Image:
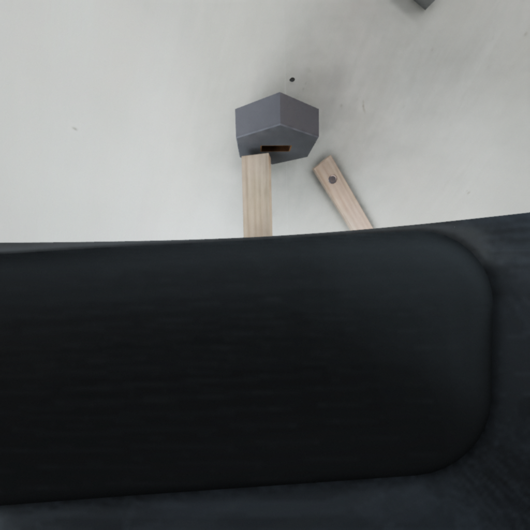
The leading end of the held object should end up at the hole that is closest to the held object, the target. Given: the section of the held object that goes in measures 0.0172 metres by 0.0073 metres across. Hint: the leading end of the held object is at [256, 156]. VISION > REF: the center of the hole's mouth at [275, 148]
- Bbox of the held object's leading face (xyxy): [241, 152, 270, 160]
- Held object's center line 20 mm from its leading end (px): [257, 189]
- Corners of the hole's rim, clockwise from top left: [261, 145], [290, 145], [288, 151], [261, 151]
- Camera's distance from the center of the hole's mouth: 15.8 cm
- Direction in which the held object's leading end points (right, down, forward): [-0.03, -1.00, -0.03]
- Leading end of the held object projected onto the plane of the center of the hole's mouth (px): [255, 146]

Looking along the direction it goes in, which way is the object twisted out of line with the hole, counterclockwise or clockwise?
It's twisted 14° counterclockwise out of line.

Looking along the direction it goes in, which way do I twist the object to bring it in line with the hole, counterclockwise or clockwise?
Twist it 14° clockwise.

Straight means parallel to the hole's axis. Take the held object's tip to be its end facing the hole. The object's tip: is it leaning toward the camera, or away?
away

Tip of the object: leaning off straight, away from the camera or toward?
Away

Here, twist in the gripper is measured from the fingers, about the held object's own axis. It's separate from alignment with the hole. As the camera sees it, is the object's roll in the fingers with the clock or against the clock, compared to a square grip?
against the clock

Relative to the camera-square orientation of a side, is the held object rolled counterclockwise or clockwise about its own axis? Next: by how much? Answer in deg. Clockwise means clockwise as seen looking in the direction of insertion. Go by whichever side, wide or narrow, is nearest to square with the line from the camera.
13 degrees counterclockwise
